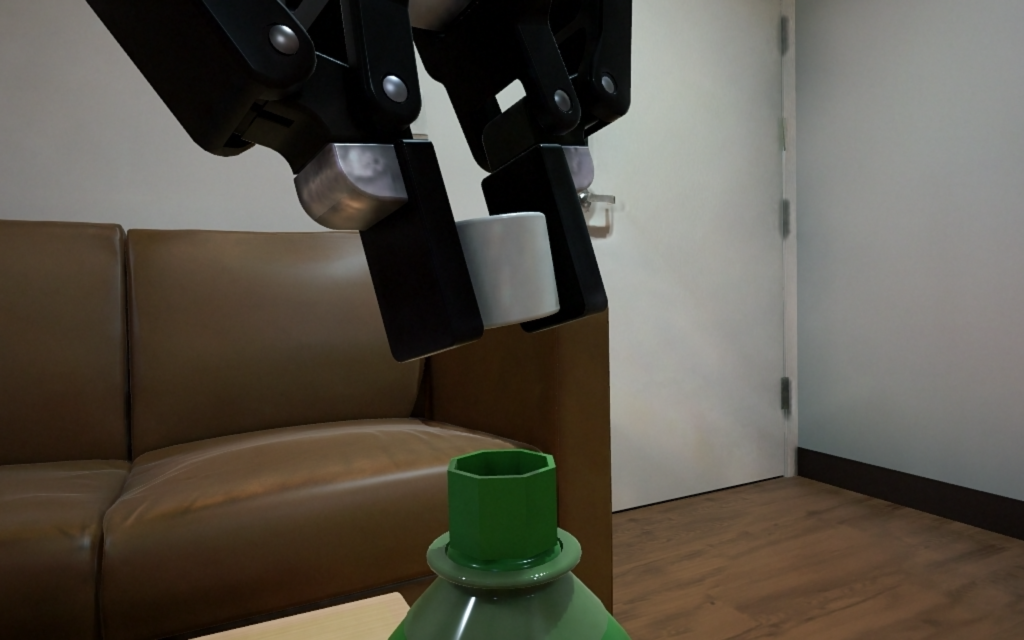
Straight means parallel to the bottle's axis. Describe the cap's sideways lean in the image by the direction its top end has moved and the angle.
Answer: Left, 8°
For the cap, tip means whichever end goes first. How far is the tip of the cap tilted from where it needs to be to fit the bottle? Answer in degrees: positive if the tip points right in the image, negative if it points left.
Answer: +8°
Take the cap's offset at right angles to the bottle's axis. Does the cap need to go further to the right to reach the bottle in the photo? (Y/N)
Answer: Y
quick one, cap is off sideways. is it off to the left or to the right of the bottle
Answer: to the left
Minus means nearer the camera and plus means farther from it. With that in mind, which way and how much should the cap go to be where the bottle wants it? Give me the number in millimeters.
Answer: +5 mm
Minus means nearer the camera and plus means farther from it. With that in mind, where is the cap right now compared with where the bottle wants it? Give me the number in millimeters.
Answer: -5 mm
